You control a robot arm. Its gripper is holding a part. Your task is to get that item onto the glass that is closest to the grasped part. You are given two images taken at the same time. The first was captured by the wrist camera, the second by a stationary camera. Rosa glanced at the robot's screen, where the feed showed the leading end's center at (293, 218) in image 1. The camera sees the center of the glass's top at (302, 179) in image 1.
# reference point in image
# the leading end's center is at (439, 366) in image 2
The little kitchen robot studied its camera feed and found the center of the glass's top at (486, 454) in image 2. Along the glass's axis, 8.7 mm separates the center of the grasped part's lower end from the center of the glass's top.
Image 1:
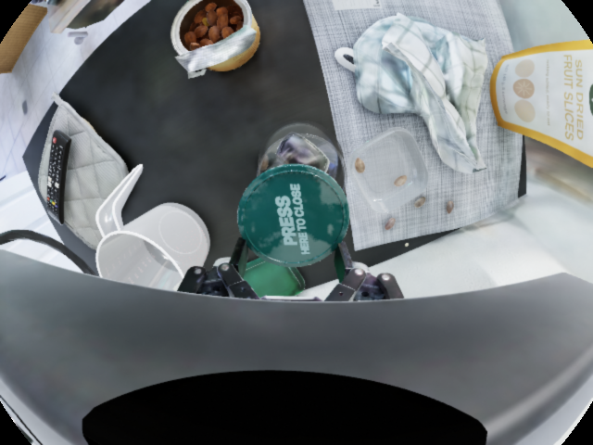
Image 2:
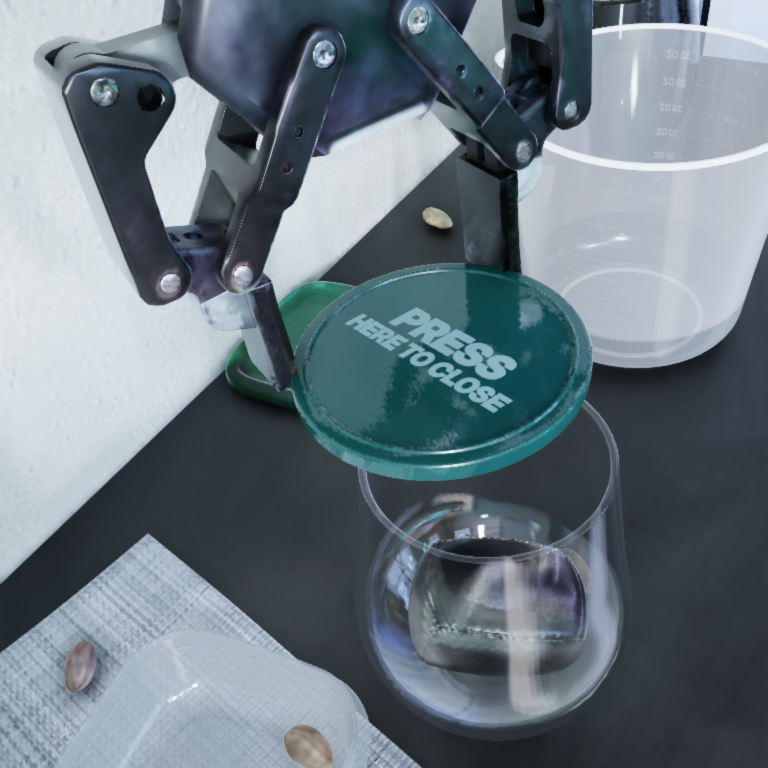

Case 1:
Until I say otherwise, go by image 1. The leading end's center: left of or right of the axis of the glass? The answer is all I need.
left
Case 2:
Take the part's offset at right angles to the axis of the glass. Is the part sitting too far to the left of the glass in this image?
Yes
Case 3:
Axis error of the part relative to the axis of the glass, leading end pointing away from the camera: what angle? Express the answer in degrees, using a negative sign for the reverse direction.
-1
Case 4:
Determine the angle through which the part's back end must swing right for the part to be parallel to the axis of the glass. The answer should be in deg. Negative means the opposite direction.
-1
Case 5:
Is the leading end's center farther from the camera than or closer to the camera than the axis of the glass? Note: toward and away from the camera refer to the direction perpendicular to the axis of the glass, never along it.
farther
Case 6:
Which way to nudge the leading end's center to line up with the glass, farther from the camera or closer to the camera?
closer
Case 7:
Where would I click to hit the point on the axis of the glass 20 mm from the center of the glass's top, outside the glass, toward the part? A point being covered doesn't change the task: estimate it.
(302, 186)
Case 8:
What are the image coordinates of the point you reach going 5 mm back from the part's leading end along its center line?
(293, 221)
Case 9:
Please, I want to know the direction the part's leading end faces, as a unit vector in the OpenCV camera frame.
[-0.01, -0.44, 0.90]
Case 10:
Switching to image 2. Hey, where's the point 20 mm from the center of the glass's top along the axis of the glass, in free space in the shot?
(484, 403)
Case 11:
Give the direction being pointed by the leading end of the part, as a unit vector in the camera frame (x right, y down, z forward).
[0.12, 0.73, 0.67]
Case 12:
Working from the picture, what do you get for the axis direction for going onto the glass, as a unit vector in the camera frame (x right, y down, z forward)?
[0.11, 0.73, 0.68]
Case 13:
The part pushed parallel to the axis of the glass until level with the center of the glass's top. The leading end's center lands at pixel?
(441, 387)
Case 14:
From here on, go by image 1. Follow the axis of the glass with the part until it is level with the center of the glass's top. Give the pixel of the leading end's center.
(293, 214)
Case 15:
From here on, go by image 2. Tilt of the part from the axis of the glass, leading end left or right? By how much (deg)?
1° right
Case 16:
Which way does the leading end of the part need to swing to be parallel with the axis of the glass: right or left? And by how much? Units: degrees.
1° left
